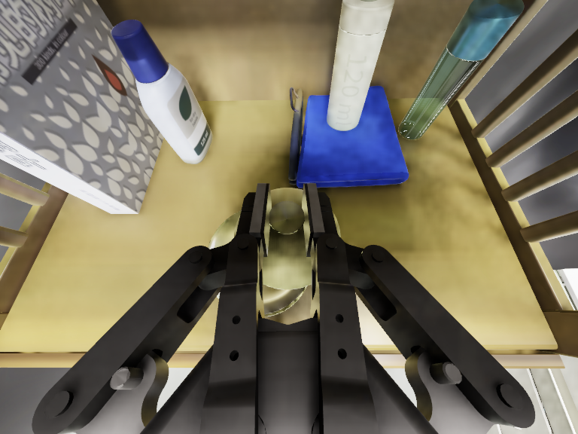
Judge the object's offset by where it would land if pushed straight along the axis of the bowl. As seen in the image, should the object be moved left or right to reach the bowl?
Left

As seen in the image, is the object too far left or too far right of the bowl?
Too far right

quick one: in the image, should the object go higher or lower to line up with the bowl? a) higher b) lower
b
